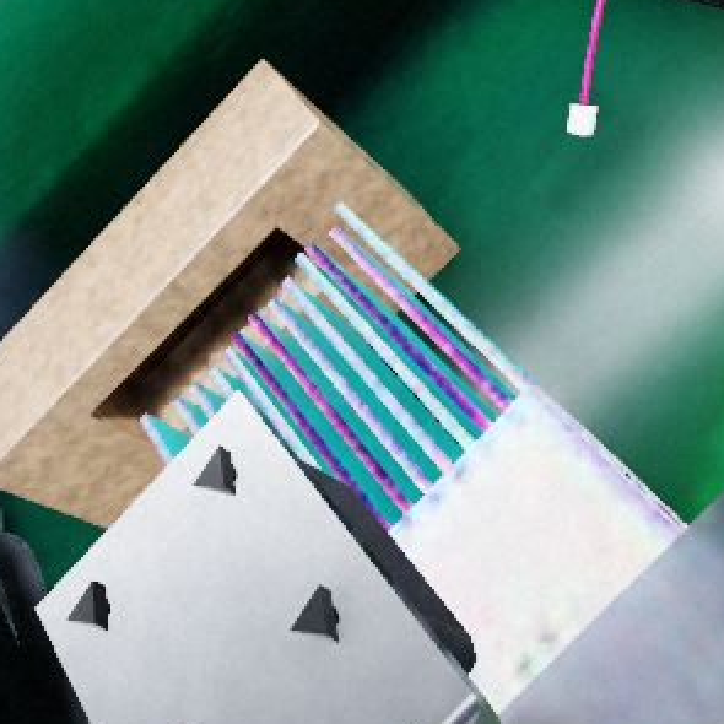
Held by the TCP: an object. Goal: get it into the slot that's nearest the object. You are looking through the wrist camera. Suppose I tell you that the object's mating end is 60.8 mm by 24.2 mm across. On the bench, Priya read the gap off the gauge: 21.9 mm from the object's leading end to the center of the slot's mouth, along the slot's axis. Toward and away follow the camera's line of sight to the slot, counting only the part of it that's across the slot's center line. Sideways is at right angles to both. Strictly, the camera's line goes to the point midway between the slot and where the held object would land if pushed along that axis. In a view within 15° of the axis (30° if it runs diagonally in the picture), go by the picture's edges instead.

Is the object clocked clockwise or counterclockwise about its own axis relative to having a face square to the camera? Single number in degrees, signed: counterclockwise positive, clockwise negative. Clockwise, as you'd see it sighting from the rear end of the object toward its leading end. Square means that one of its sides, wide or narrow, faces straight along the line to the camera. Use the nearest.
+12

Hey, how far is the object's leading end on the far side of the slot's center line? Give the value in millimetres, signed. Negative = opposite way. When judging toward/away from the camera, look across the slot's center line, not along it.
-15.7

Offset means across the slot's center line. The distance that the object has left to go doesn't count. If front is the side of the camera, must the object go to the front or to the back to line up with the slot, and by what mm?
To the back, 15.7 mm.

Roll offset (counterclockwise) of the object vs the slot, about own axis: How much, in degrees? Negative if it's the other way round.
-2

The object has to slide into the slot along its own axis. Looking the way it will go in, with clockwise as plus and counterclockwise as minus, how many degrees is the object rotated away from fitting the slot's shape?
+2°

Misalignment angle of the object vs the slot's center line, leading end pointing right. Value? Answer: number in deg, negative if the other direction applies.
-4
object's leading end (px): (270, 333)
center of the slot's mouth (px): (215, 343)
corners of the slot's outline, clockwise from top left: (273, 223), (338, 272), (163, 449), (89, 415)
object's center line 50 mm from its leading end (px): (397, 489)
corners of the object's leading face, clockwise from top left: (337, 199), (398, 254), (210, 454), (137, 416)
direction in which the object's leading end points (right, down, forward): [-0.47, -0.56, 0.68]
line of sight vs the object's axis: 46°
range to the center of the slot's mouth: 26.1 cm
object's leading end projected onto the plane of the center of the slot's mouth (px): (231, 274)
